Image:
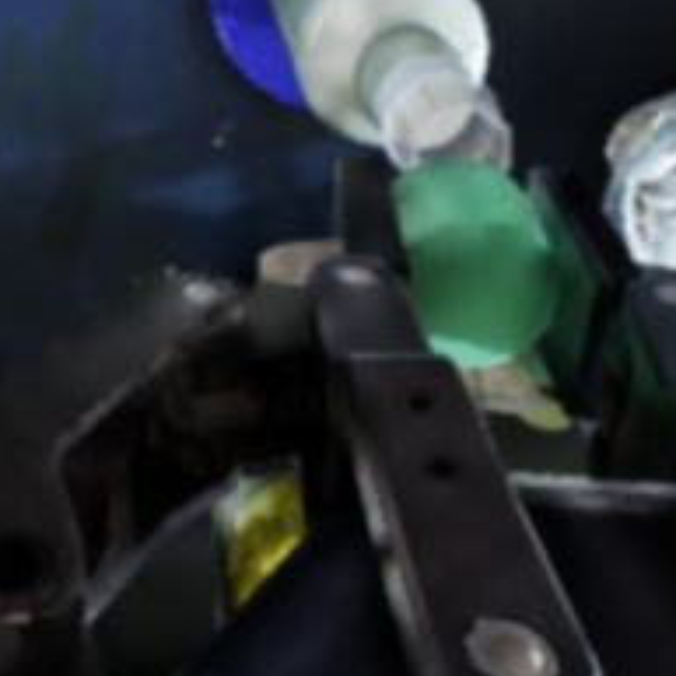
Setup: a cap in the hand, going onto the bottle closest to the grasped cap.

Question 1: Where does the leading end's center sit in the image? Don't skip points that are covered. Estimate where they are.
(449, 228)
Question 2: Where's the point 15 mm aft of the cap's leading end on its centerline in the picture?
(464, 276)
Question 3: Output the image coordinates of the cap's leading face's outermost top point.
(457, 156)
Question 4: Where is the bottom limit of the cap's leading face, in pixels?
(442, 296)
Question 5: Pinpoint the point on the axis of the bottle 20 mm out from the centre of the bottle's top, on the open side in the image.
(490, 196)
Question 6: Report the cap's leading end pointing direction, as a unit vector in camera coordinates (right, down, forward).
[0.06, -0.41, 0.91]
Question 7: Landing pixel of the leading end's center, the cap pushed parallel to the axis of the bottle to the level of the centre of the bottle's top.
(402, 145)
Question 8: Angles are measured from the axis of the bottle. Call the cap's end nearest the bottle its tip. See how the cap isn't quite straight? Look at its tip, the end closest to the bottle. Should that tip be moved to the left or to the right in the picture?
Left
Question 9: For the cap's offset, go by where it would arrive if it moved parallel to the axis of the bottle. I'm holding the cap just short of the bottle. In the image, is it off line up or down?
up
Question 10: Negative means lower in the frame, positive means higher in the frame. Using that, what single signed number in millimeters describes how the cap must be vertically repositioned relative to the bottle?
-1.9 mm
